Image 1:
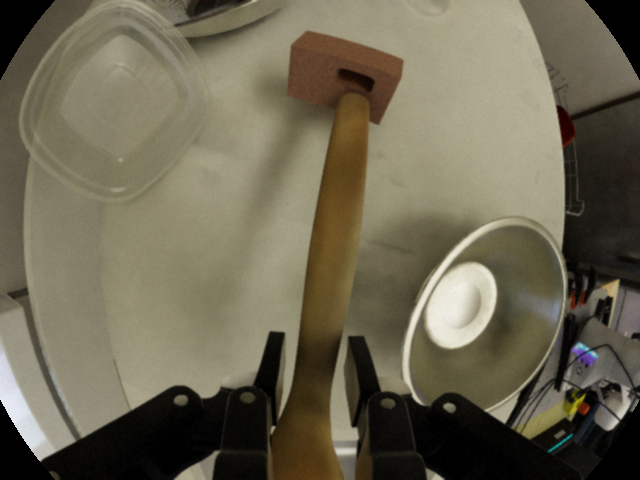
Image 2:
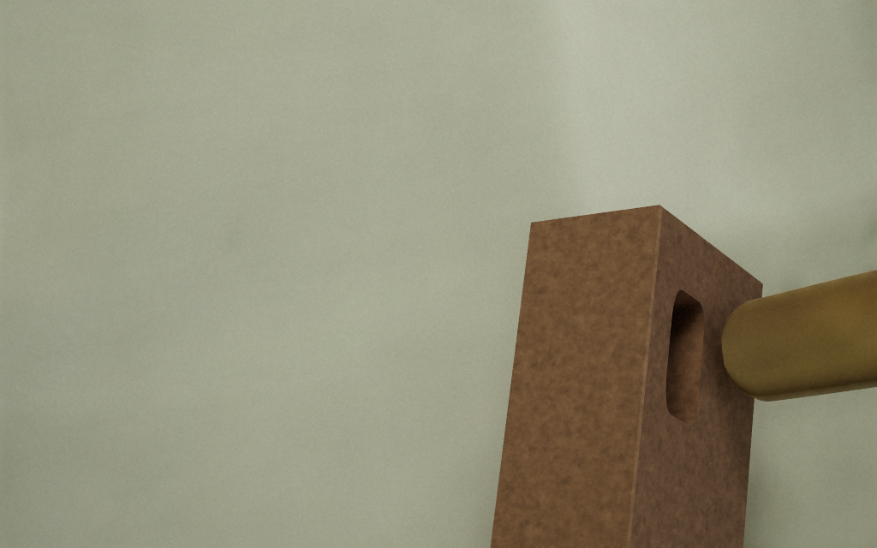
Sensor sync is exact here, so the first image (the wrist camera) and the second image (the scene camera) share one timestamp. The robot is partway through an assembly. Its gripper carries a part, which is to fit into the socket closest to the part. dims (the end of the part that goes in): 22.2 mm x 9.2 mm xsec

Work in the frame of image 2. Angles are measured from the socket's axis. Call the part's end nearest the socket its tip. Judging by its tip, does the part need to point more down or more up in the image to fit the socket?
up

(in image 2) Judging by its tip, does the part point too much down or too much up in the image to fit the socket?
down

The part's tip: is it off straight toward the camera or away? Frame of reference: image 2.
Toward, by 8°.

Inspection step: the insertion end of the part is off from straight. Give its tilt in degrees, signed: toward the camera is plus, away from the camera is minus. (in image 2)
8°

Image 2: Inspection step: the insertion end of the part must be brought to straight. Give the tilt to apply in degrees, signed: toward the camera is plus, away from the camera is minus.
-8°

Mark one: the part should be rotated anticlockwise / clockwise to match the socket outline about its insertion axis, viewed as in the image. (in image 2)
clockwise

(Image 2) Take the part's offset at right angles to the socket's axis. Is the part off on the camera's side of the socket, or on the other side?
the other side

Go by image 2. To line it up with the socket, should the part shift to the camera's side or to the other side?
the camera's side

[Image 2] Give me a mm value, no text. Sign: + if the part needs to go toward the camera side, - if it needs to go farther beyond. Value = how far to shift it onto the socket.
12.9

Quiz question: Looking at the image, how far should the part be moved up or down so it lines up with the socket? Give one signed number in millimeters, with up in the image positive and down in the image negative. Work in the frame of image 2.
+0.6 mm

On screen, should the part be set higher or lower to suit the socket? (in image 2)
higher

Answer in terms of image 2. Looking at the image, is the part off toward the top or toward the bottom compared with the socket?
It's off toward the bottom of the image.
